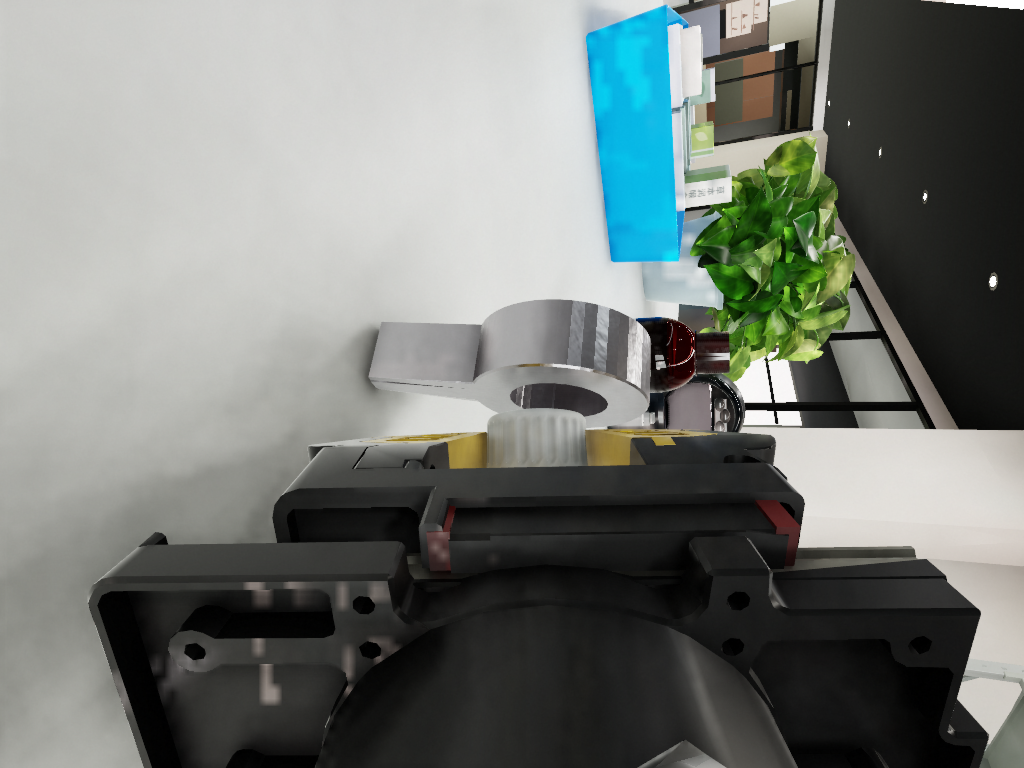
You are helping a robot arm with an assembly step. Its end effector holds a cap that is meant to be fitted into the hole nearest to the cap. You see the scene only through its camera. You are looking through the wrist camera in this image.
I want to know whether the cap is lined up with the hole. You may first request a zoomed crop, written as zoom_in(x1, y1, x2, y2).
zoom_in(360, 270, 640, 550)
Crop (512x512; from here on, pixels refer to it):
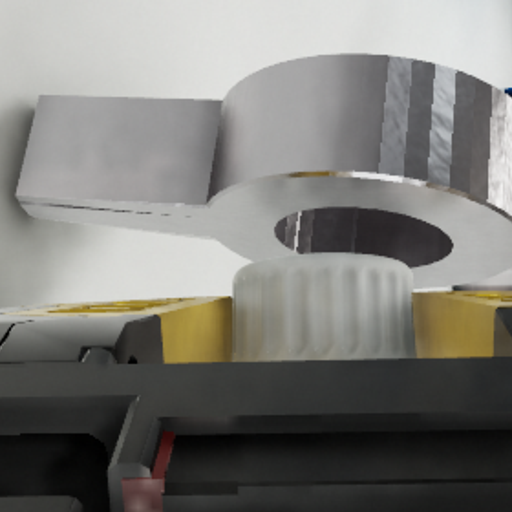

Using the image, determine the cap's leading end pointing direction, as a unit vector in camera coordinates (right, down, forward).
[-0.02, -0.97, 0.25]

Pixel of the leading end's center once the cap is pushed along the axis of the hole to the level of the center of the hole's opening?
[326, 225]

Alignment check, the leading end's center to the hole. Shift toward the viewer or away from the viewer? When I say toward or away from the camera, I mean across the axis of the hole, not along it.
Away

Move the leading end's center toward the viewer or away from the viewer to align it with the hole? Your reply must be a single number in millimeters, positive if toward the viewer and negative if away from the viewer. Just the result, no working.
-5.5

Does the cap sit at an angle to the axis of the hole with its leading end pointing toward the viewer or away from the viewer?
Toward

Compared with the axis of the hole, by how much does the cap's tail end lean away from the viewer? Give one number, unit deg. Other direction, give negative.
+7

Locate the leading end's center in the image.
[322, 268]

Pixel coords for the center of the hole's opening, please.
[362, 240]

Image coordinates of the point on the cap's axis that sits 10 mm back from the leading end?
[323, 330]

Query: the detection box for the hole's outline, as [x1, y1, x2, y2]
[273, 206, 453, 269]

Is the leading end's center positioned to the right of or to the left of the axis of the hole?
Left

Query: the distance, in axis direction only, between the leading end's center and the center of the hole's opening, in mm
7.5 mm

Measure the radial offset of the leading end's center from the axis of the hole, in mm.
8.3 mm
